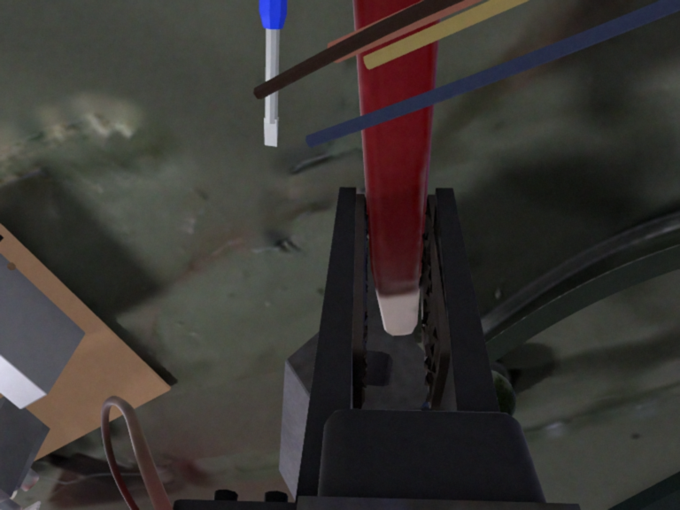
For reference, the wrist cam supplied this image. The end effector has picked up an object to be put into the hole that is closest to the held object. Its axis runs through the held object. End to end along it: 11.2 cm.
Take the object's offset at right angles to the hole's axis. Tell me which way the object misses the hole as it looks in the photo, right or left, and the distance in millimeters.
Right, 7.2 millimeters
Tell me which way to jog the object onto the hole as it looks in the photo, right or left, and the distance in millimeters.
Left, 7.2 millimeters
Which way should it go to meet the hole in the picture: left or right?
Left
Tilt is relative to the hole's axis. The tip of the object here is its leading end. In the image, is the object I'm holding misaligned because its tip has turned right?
Yes
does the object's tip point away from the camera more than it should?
yes
